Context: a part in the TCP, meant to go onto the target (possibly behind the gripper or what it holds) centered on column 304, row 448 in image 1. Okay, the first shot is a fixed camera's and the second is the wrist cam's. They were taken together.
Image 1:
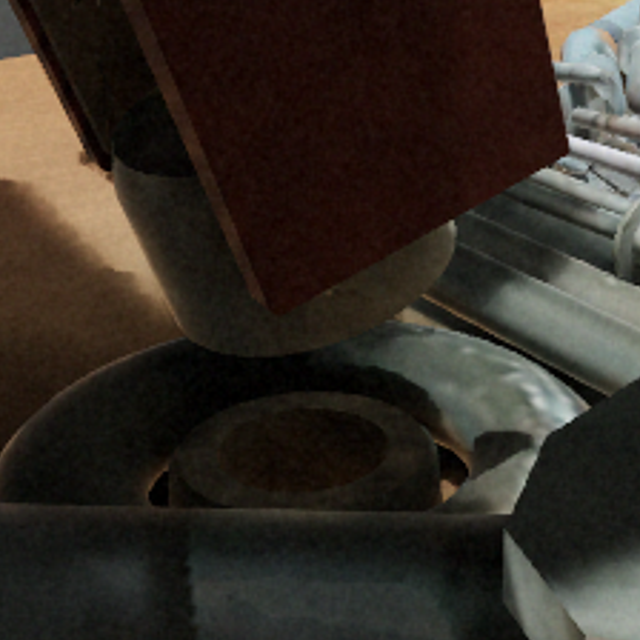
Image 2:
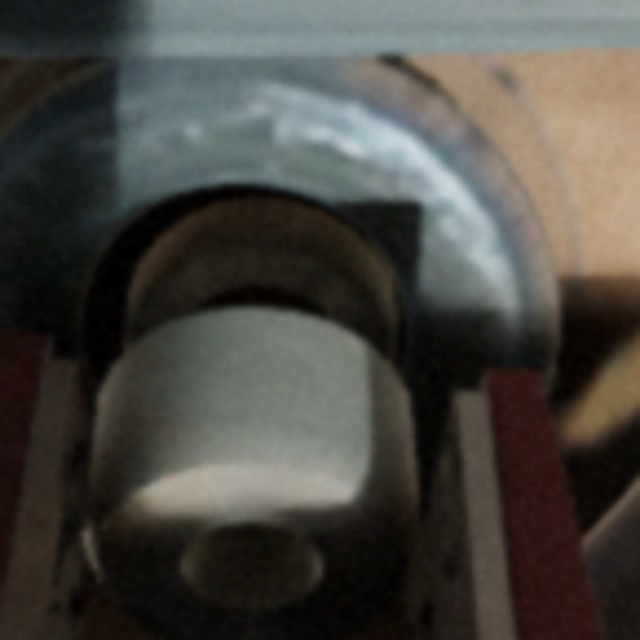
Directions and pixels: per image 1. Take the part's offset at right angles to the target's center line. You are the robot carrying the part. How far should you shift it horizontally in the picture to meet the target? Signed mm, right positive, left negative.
-2.0 mm
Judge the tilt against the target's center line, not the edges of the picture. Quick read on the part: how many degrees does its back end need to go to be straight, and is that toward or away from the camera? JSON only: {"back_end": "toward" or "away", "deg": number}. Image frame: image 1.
{"back_end": "away", "deg": 8}
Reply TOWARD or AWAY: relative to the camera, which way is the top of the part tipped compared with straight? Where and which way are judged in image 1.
TOWARD
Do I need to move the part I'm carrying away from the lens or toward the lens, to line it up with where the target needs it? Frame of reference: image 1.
I need to move it toward the lens.
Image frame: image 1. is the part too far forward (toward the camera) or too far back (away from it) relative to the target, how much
too far back, 1.2 mm
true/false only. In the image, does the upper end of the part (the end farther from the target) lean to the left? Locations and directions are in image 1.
true
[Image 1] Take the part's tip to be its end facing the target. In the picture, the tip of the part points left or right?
right
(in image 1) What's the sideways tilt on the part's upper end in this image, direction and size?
Left, 15°
